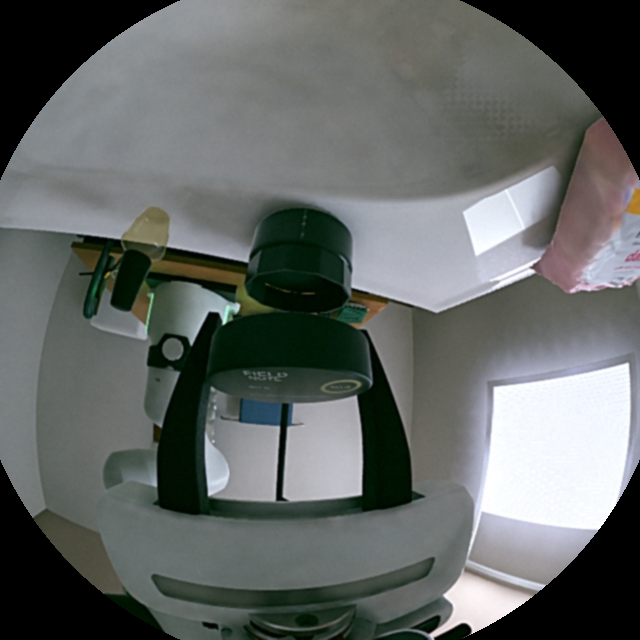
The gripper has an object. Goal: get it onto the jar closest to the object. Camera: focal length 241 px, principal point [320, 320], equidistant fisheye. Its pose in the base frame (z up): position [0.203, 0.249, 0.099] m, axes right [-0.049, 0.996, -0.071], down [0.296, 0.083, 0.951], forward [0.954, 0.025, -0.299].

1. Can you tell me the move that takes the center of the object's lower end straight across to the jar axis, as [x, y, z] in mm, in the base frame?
[25.2, -1.7, 0.0]
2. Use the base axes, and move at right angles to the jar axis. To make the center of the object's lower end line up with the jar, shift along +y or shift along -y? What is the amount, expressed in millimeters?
-y, 2 mm
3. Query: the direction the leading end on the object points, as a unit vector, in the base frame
[0.20, -0.09, -0.98]
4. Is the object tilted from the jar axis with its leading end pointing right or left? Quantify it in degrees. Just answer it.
Left, 4°
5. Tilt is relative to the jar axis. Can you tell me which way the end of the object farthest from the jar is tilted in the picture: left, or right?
Right
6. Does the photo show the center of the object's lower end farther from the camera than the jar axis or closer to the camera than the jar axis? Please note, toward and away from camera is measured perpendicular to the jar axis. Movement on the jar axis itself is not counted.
Closer
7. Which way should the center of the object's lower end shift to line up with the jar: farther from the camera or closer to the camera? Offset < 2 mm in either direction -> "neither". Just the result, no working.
Farther
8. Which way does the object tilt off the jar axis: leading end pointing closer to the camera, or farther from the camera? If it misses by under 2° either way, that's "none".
Farther
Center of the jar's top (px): [296, 296]
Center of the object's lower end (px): [289, 350]
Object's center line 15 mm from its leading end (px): [289, 381]
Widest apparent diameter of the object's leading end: 155 px
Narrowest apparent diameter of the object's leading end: 62 px
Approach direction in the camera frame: [0.07, -0.95, 0.30]
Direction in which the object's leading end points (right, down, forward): [-0.03, -0.88, 0.48]
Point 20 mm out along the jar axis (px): [293, 327]
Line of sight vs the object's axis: 68°
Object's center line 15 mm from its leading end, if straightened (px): [286, 381]
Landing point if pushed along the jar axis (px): [297, 277]
